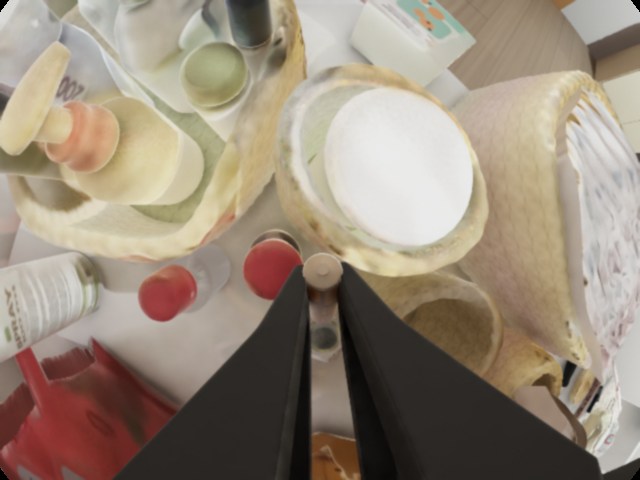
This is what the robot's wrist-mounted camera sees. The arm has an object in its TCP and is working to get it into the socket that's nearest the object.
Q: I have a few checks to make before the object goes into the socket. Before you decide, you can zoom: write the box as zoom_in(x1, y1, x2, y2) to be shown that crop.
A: zoom_in(270, 260, 390, 380)
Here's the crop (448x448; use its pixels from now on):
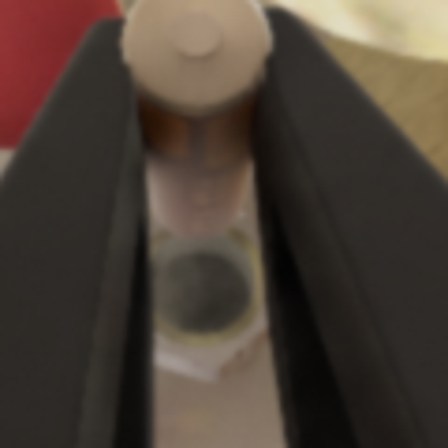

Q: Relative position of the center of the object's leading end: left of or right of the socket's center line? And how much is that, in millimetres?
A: 0.3 mm left

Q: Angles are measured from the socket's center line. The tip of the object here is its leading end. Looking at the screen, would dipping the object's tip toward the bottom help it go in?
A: Yes

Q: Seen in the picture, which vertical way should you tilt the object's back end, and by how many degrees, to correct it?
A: Up, 2°

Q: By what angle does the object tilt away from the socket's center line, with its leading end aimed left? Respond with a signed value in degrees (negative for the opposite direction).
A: 0

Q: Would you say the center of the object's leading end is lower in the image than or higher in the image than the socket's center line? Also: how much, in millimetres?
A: 3.2 mm higher

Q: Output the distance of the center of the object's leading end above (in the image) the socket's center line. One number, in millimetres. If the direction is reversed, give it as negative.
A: 3.2

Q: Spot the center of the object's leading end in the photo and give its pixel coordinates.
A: (197, 195)

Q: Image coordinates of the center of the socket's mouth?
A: (200, 281)

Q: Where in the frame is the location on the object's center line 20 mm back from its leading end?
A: (197, 141)

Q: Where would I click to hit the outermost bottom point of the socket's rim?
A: (200, 334)

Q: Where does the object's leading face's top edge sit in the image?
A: (197, 150)

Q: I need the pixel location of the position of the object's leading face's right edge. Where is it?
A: (244, 194)

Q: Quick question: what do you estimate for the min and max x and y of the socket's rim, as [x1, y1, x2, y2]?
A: [145, 229, 255, 334]

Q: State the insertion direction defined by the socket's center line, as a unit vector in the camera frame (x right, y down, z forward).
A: [0.01, 0.53, 0.85]

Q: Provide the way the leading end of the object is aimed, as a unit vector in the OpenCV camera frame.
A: [0.01, 0.49, 0.87]

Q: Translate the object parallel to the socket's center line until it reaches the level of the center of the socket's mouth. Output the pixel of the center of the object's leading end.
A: (198, 258)
